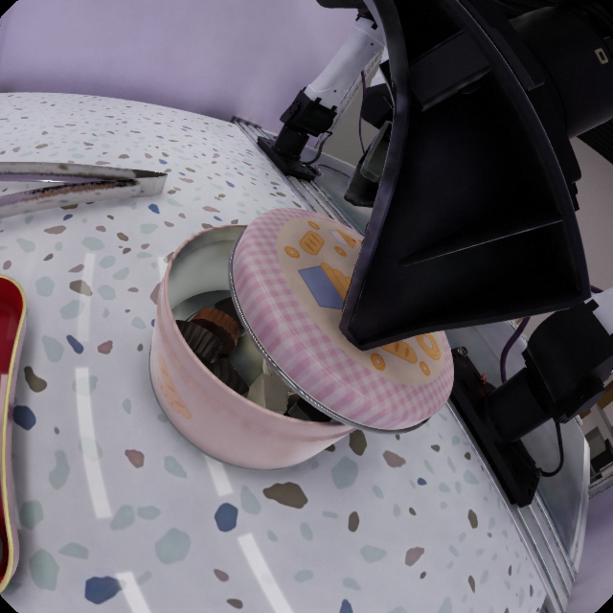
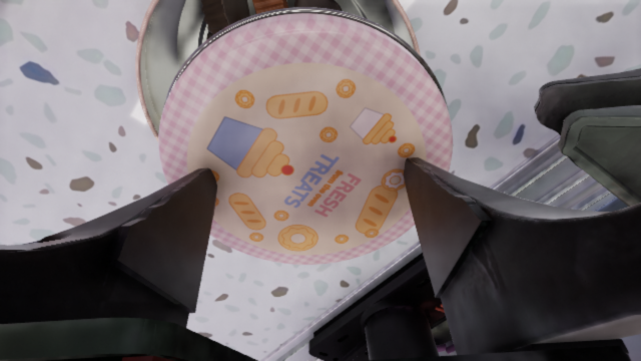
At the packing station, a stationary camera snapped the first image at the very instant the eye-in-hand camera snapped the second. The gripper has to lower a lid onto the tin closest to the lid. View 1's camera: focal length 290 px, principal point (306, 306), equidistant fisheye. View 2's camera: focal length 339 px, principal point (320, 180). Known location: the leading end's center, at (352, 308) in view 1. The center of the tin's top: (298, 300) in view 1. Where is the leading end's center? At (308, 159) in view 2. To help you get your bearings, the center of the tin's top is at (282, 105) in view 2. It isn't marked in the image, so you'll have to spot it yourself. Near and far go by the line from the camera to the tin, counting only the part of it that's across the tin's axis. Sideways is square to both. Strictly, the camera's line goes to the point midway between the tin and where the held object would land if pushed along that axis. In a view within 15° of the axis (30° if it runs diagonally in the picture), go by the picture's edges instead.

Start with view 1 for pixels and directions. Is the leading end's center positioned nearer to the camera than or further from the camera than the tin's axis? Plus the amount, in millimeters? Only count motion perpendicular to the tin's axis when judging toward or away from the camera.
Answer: 13.1 mm further

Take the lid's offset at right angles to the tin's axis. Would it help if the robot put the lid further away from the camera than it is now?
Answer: No

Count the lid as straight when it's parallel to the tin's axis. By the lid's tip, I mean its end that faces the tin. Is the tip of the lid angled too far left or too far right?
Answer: Too far left
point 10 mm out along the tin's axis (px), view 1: (308, 286)
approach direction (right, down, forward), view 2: [-0.03, -0.56, 0.83]
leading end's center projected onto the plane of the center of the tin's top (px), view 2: (308, 152)
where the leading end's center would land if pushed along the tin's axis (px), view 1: (345, 317)
